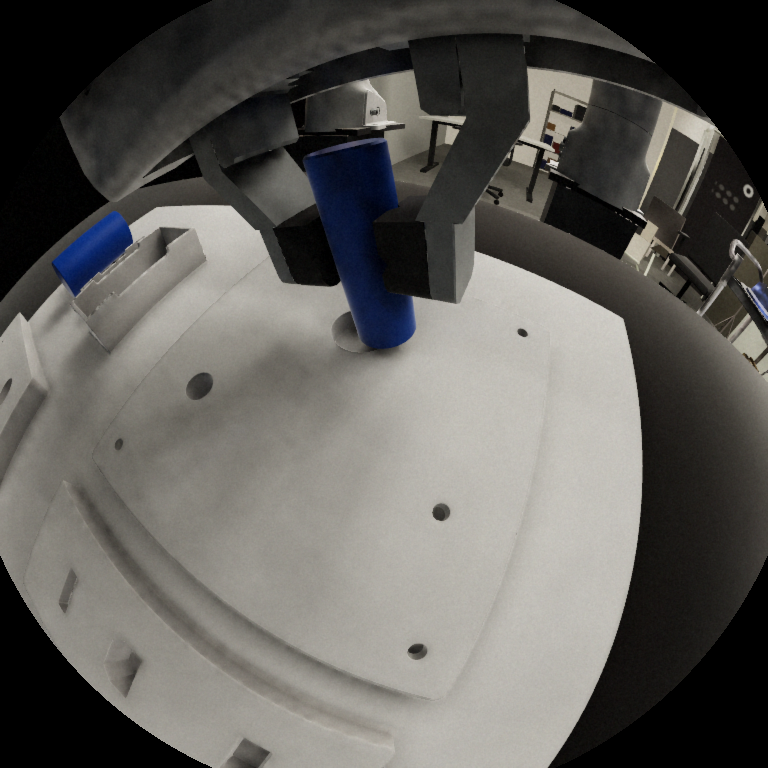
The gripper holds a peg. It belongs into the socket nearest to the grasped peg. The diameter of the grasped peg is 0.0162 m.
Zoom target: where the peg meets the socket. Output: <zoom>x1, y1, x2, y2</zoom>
<zoom>200, 90, 510, 400</zoom>
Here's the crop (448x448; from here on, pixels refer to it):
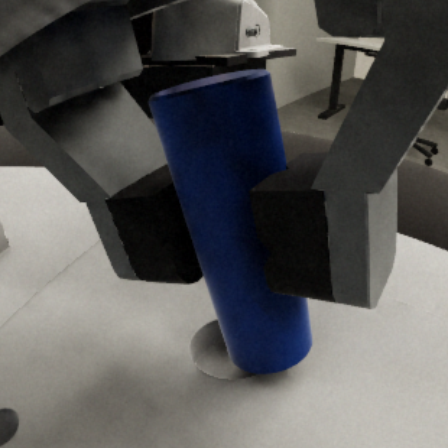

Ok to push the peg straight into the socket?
Not yet. Swing the peg's top 12 degrees right and 4 degrees closer to the camera, pivoting on its bottom. Move the peg 7 mm left and 2 mm farther from the camera. Then push it straight in.
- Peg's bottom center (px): [270, 345]
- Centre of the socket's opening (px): [233, 345]
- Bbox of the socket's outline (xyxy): [190, 316, 276, 378]
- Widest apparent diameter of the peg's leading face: 84 px
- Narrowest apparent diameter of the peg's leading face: 56 px
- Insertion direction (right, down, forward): [-0.04, 0.55, 0.83]
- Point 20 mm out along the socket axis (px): [231, 261]
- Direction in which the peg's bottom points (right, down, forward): [0.17, 0.60, 0.78]
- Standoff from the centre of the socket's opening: 2 mm
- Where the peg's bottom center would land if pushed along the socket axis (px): [270, 352]
